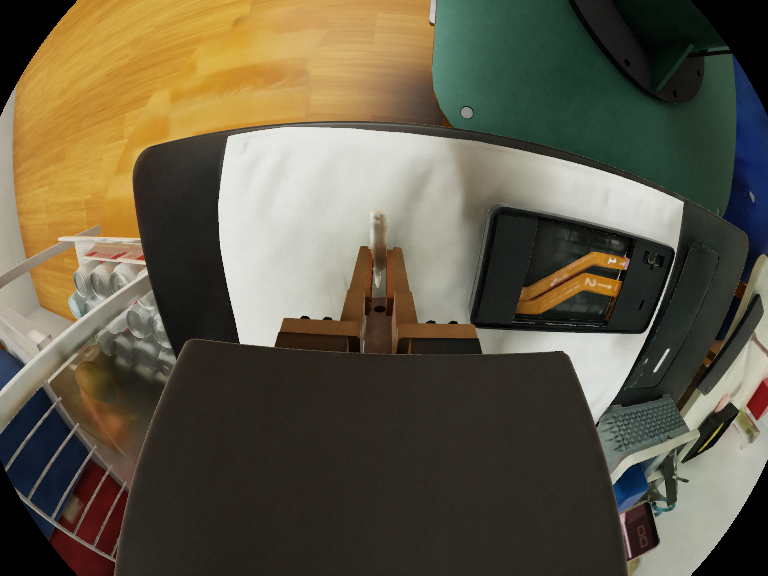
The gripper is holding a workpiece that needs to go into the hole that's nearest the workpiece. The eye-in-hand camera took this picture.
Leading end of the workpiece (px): [377, 287]
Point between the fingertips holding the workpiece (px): [380, 257]
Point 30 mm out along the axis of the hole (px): [373, 274]
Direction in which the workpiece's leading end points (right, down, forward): [-0.02, 0.56, 0.83]
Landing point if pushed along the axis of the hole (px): [379, 296]
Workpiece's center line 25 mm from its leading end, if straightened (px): [372, 256]

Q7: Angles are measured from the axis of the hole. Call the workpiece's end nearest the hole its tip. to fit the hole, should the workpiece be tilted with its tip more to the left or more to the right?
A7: right

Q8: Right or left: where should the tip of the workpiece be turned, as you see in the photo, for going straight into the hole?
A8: right

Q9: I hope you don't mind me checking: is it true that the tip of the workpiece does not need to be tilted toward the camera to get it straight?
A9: No

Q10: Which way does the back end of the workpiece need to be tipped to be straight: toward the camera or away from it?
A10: The back end needs to be tipped away from the camera.

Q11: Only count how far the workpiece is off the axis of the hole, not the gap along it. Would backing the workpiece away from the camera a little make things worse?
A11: Yes
